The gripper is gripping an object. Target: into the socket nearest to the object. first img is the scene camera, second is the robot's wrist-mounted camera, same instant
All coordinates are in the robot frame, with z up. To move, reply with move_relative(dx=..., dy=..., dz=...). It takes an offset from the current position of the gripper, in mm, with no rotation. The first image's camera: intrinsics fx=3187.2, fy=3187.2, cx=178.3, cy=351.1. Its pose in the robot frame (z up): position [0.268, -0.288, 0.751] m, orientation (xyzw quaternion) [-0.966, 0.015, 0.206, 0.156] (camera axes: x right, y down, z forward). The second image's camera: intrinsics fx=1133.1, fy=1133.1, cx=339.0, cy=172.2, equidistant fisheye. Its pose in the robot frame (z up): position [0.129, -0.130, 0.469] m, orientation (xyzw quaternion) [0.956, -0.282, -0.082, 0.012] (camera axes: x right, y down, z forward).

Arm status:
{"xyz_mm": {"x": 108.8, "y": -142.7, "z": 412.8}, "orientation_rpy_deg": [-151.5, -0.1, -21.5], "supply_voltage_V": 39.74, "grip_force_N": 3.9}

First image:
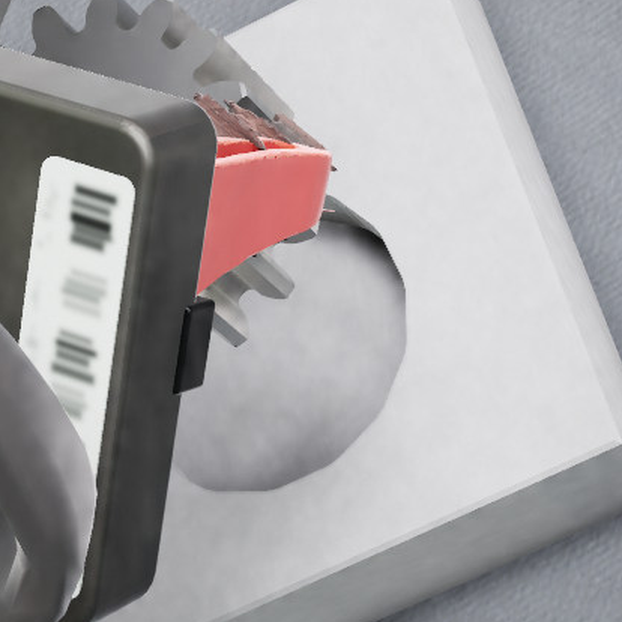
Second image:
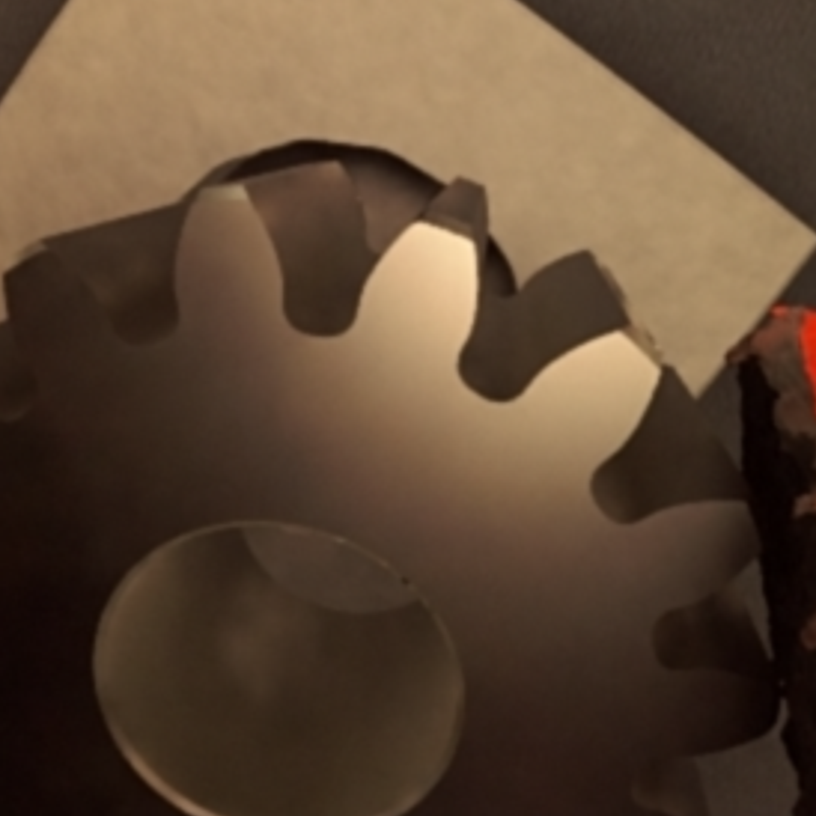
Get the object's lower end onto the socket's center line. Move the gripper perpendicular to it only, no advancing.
move_relative(dx=-12.1, dy=3.8, dz=0.0)
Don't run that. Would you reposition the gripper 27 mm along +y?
move_relative(dx=0.0, dy=27.0, dz=0.0)
